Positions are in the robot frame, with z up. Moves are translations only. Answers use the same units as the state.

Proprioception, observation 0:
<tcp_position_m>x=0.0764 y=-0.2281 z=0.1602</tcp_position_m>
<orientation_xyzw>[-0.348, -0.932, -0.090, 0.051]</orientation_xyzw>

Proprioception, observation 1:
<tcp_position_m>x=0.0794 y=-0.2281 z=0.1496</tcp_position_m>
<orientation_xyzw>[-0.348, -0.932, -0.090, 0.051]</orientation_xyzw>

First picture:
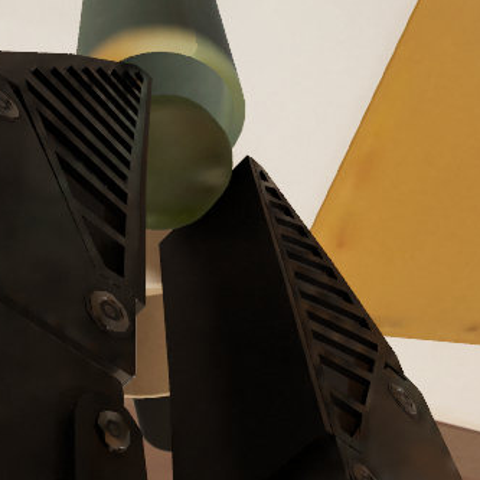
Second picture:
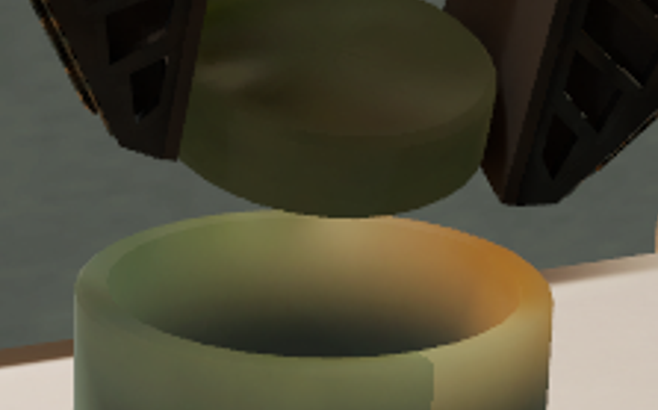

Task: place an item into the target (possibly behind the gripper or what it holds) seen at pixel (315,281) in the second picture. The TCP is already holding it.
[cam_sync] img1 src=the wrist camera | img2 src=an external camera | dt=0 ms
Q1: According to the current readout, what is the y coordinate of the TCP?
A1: -0.2281

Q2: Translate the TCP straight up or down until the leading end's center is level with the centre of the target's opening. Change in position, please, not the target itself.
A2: x=0.0000 y=0.0000 z=-0.0128

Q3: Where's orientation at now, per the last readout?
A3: [-0.348, -0.932, -0.090, 0.051]
